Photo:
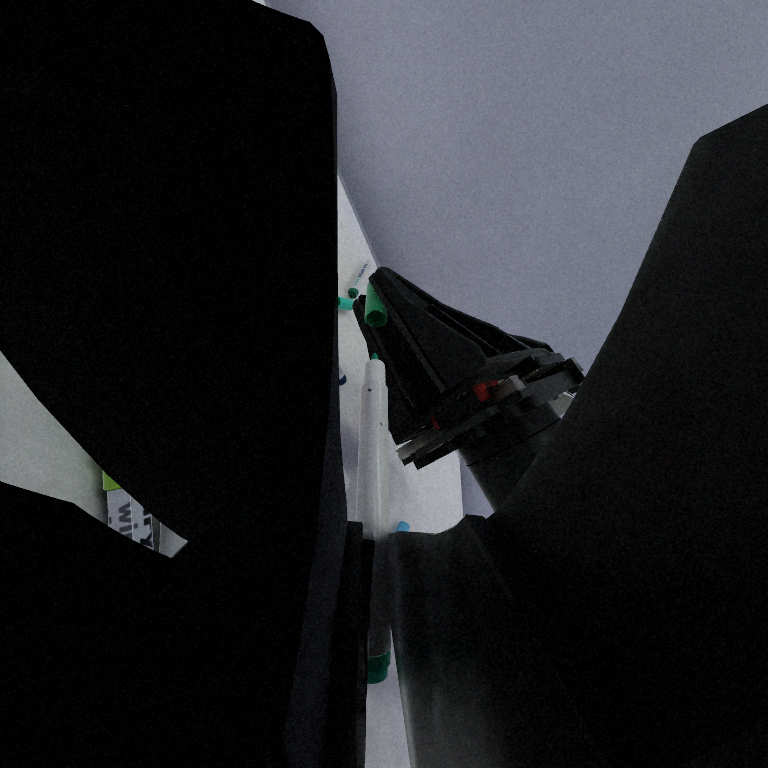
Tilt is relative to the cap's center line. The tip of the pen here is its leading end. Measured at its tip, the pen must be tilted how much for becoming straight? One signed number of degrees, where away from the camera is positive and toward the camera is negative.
+10°
